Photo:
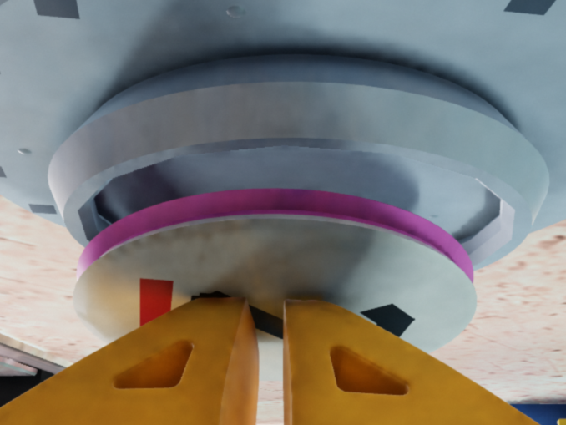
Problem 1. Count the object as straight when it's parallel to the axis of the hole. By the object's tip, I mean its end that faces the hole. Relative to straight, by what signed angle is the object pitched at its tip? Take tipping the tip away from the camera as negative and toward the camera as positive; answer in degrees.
-10°
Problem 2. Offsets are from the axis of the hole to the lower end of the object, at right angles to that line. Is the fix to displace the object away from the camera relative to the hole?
No
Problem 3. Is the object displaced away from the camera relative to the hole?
Yes
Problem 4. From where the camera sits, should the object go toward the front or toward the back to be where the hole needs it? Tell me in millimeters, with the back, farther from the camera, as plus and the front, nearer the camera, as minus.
-1.8 mm
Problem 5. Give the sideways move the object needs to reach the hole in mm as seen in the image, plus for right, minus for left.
+2.0 mm
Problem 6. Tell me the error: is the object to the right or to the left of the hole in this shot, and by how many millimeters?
To the left, 2.0 millimeters
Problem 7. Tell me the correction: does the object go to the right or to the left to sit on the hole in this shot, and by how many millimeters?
To the right, 2.0 millimeters
